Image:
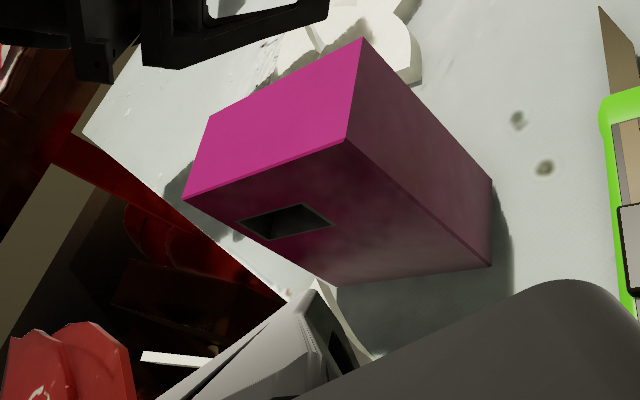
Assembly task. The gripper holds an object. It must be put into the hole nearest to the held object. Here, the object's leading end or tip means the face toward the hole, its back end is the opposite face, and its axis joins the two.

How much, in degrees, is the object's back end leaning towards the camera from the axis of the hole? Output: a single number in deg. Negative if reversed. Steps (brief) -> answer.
Leading end at [322, 281]
10 mm back along its center line: [318, 317]
If it were straight, that would be at [316, 316]
The difference has a component of 1.1 px farther from the camera
At about 1.02 px/mm, that's 1.1 / 1.02 = 1.1 mm
Its back end leans asin(1.1 / 10) = 6° that way, so its leading end points closer to the camera
Answer: -6

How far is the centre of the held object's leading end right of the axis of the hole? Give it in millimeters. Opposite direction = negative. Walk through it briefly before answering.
Leading end at [322, 281], hole at [283, 223]
Gap along the axis ≈ 13.7 mm
Pushed straight in, it lands at [330, 238]
Its miss has a component of 48.5 px right
Scale that way ≈ 3.41 px/mm
Offset = 48.5 / 3.41 = 14.2 mm
Answer: 14.2

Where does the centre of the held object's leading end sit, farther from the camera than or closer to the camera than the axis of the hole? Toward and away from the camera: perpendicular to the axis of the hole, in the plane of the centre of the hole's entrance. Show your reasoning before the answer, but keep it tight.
Leading end at [322, 281], hole at [283, 223]
Gap along the axis ≈ 13.7 mm
Pushed straight in, it lands at [330, 238]
Its miss has a component of 5.7 px farther from the camera
Scale that way ≈ 1.44 px/mm
Offset = 5.7 / 1.44 = 4.0 mm
Answer: Farther

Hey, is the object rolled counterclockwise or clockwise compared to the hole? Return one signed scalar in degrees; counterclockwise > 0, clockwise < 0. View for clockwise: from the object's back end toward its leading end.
-17

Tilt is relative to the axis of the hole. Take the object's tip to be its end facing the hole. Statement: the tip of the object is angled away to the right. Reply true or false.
false

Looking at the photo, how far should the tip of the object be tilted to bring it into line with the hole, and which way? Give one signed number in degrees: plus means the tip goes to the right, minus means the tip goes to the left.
3°
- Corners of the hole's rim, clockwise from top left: [238, 221], [300, 203], [331, 225], [269, 239]
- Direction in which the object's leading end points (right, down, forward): [0.12, -0.92, 0.38]
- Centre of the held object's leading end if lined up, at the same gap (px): [273, 267]
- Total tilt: 7°
